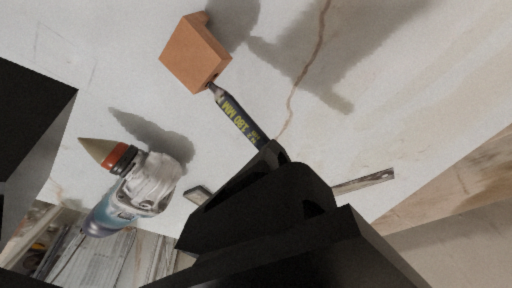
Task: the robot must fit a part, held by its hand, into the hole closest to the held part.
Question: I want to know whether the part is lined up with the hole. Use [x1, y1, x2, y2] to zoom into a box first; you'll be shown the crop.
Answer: [190, 50, 290, 150]
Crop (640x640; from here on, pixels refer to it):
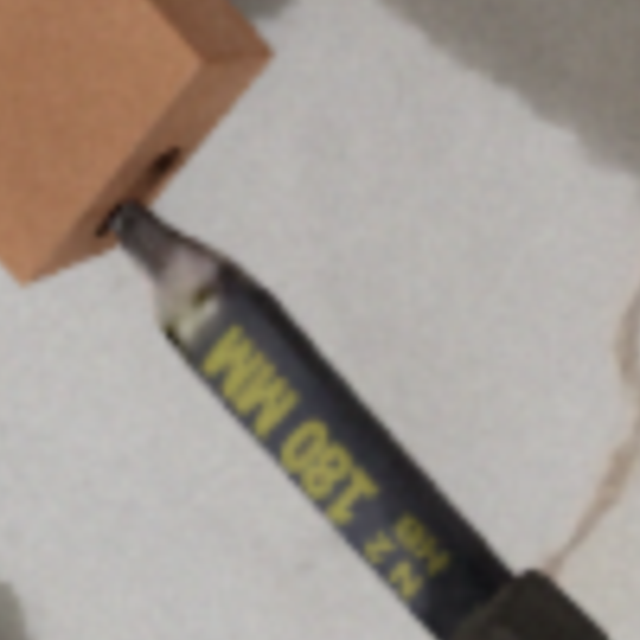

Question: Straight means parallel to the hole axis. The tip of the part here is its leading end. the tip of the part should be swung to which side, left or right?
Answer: left

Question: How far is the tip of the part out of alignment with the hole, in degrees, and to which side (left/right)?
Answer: 2 degrees, right
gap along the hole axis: 0.9 mm
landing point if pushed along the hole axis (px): (116, 206)

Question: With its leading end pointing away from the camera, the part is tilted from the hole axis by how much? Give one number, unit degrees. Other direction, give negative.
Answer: +4

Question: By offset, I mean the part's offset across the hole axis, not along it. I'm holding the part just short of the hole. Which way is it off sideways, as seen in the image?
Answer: Left.

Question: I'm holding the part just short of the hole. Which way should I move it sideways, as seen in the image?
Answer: Right.
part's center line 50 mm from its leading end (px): (402, 527)
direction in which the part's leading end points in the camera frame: [-0.66, -0.74, -0.15]
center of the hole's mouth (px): (138, 192)
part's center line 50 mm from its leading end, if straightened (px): (411, 515)
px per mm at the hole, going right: 8.3
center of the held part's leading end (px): (122, 211)

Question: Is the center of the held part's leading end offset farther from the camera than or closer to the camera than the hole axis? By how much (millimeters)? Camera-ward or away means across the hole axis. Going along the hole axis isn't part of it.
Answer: Unclear from this view: somewhere between 9.0 mm closer and 6.0 mm farther. I'd look again from closer, or from another side.
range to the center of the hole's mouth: 14.5 cm
